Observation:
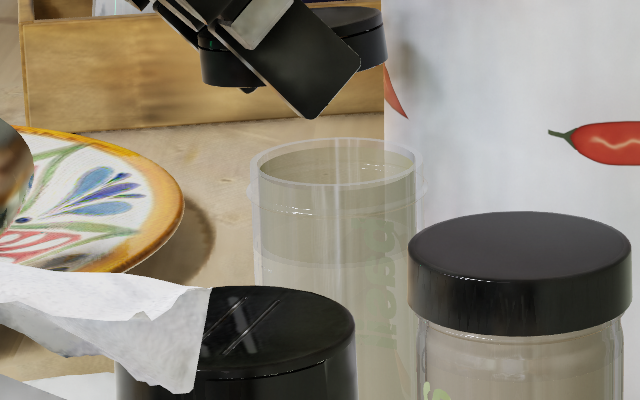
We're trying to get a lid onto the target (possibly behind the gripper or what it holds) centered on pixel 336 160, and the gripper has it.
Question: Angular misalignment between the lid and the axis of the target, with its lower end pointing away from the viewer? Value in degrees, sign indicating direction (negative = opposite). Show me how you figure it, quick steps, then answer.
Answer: If it were straight, the lid would be seen about 76° from end-on
It's seen about 81° from end-on
Its tail end leans 81 - 76 = 5° away from the viewer, so its lower end points toward the viewer
Final answer: -5

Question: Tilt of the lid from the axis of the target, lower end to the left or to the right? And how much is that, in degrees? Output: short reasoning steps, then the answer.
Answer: Lower end at [295, 69]
10 mm back along its center line: [290, 32]
If it were straight, that would be at [293, 33]
The difference has a component of 3.2 px to the left
At about 3.68 px/mm, that's 3.2 / 3.68 = 0.9 mm
Its tail end leans asin(0.9 / 10) = 5° that way, so its lower end points to the right
Final answer: Right, 5°

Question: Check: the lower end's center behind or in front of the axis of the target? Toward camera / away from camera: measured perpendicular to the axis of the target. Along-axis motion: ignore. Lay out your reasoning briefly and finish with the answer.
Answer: Lower end at [295, 69], target at [336, 160]
Gap along the axis ≈ 19.6 mm
Pushed straight on, it lands at [297, 138]
Its miss has a component of 24.1 px away from the viewer
Scale that way ≈ 1.02 px/mm
Offset = 24.1 / 1.02 = 23.6 mm
Final answer: Behind
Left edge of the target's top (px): [248, 163]
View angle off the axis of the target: 74°
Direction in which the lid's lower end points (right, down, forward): [0.12, 0.97, 0.21]
